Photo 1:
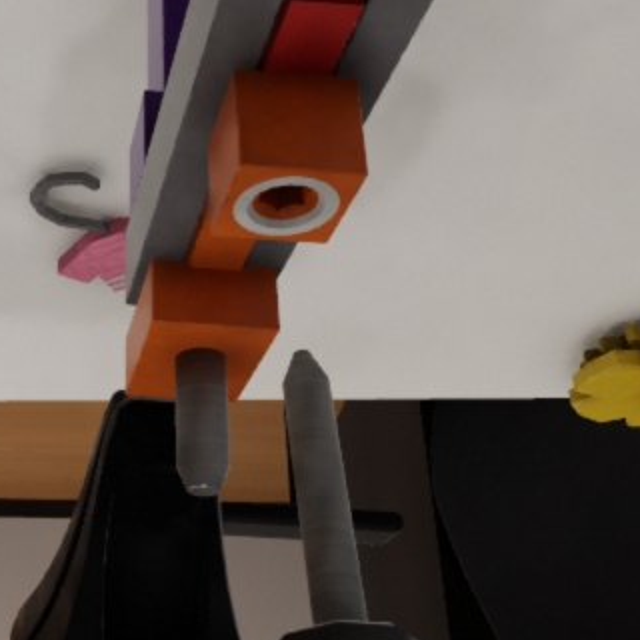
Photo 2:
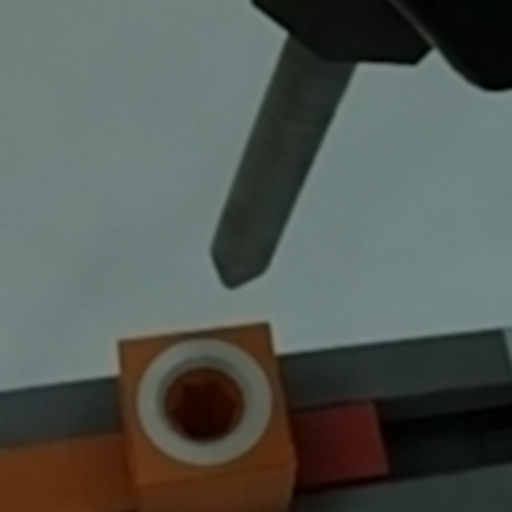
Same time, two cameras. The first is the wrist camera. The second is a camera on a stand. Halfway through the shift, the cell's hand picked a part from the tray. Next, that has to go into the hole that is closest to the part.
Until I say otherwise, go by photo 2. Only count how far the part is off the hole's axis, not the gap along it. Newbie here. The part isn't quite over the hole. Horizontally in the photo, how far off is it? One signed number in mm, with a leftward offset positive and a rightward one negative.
-2 mm

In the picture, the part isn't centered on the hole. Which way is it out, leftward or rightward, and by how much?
Rightward, 2 mm

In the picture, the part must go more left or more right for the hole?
More left

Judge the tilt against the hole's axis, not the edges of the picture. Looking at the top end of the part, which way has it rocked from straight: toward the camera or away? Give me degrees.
Away from the camera, 2°

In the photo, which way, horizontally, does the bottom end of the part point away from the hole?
Left

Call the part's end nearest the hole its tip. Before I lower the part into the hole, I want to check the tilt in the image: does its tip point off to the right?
No

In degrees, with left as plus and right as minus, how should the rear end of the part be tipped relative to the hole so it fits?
+9°
